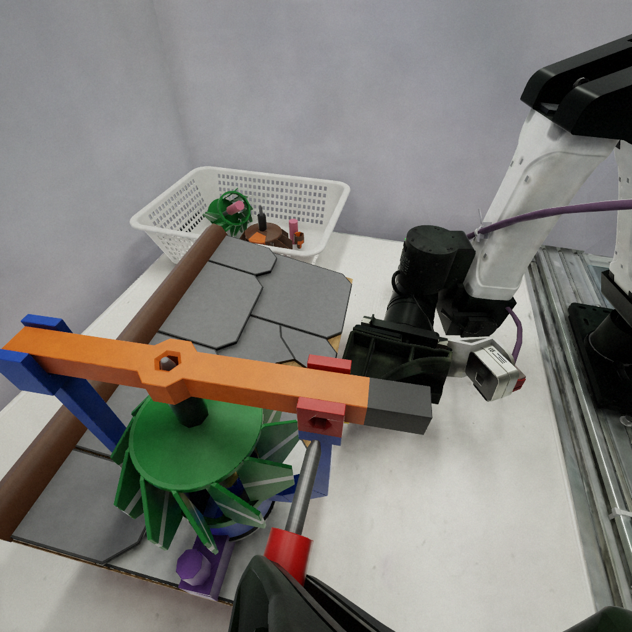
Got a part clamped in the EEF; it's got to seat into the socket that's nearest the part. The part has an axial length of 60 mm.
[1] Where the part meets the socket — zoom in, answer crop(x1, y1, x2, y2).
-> crop(250, 390, 390, 530)
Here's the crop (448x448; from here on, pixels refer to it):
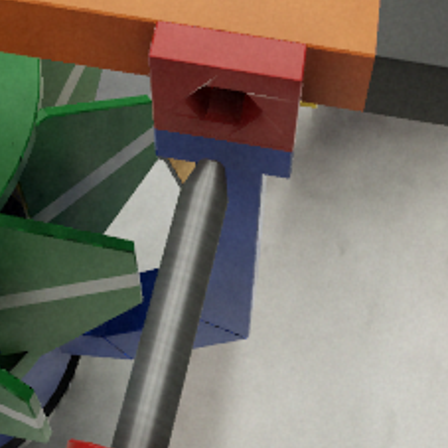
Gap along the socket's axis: 4 mm
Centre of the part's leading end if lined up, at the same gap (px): (217, 134)
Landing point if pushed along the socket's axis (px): (217, 134)

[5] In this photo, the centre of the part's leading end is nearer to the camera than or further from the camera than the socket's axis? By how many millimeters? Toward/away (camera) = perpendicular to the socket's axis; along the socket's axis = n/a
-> Further, 8 mm
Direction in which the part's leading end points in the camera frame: [0.25, -0.78, 0.56]

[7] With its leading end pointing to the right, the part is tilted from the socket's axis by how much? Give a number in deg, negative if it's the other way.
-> +4

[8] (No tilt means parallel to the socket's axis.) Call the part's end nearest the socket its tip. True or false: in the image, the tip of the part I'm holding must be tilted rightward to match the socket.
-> False
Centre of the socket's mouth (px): (223, 106)

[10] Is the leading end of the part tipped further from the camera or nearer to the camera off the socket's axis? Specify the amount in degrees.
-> Nearer, 9 degrees

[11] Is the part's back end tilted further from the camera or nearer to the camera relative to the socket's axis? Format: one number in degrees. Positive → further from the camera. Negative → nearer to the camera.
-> +9
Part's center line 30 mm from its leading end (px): (141, 438)
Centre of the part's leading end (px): (212, 162)
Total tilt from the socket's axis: 10 degrees
